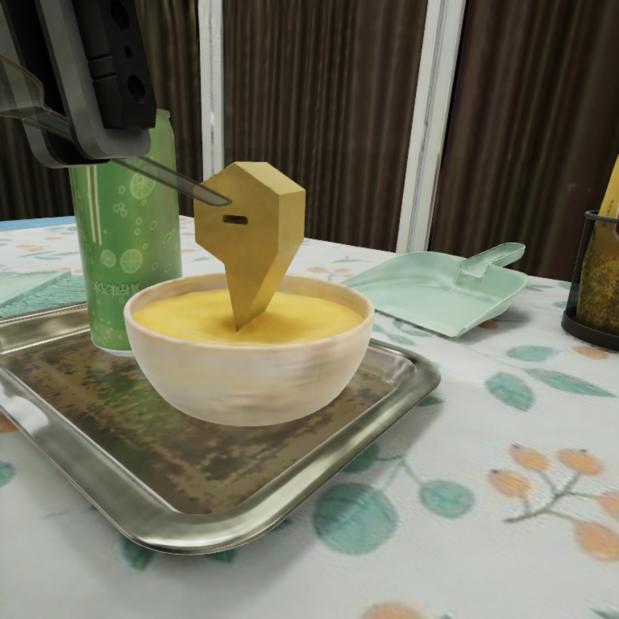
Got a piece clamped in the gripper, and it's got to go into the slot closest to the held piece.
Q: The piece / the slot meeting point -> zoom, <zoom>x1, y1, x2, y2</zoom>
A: <zoom>170, 160, 270, 260</zoom>
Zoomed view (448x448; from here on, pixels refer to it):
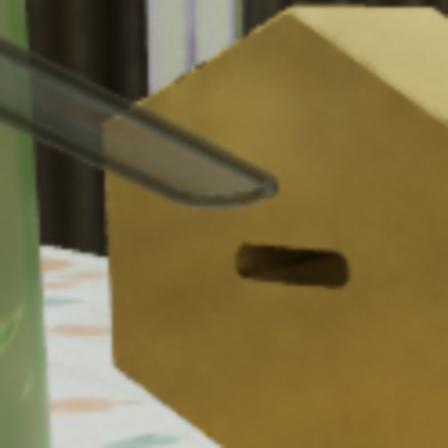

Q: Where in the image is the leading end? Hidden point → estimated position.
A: (246, 200)

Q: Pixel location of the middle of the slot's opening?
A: (291, 266)

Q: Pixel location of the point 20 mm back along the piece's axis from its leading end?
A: (125, 145)

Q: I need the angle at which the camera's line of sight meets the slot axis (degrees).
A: 28

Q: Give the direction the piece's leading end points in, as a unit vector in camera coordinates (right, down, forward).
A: [0.33, 0.00, 0.95]

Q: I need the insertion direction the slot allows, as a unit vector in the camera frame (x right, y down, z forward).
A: [0.31, -0.30, 0.90]

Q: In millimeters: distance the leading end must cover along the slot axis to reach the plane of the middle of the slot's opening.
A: 6.5 mm

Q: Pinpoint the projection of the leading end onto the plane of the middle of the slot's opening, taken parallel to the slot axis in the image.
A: (278, 194)

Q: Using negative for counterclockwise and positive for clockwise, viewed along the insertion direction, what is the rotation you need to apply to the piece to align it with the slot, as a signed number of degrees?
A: +13°

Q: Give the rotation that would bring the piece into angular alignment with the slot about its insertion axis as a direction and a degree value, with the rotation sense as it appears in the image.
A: clockwise 13 deg

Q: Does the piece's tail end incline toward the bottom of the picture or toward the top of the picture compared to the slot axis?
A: up

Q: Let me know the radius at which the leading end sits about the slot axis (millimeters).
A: 6.9
